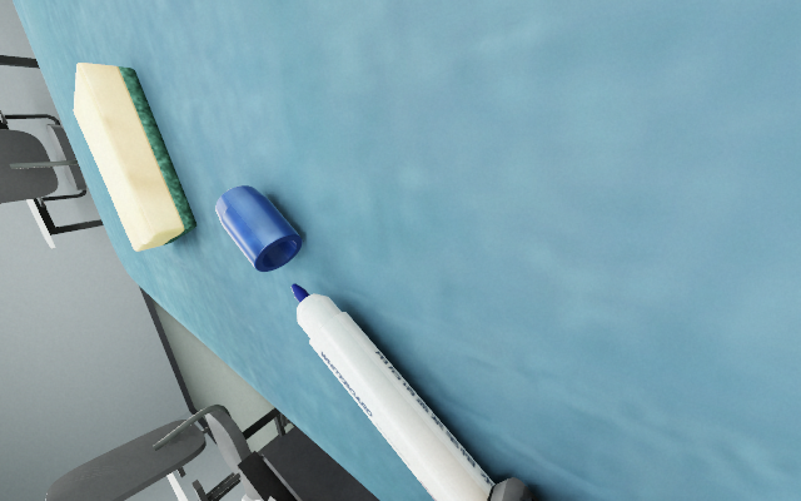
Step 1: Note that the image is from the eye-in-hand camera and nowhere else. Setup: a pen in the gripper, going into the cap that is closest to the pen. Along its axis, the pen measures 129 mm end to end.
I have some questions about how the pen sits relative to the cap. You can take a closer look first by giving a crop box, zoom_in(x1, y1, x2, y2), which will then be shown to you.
zoom_in(190, 170, 360, 340)
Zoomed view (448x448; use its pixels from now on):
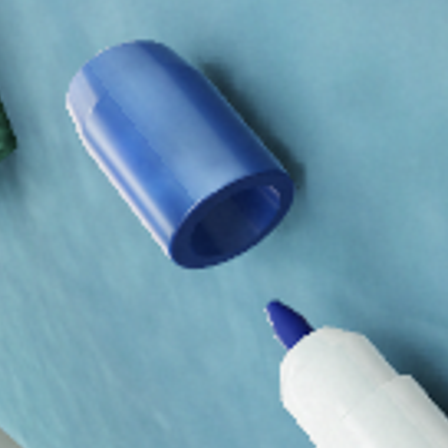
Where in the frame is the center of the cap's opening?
(236, 222)
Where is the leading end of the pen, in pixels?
(271, 304)
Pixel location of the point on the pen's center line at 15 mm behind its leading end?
(339, 386)
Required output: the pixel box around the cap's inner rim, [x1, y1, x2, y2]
[189, 186, 279, 256]
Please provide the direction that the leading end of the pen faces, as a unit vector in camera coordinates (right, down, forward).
[-0.68, -0.69, 0.25]
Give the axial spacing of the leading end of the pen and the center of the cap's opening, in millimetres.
12.1 mm
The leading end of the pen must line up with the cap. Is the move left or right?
right
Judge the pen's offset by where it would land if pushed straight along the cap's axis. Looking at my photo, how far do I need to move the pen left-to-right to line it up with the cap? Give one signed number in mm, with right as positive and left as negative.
+3.1 mm
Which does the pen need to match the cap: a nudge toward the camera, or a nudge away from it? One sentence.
It needs a nudge toward the camera.
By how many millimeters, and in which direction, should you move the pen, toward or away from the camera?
2.0 mm toward the camera
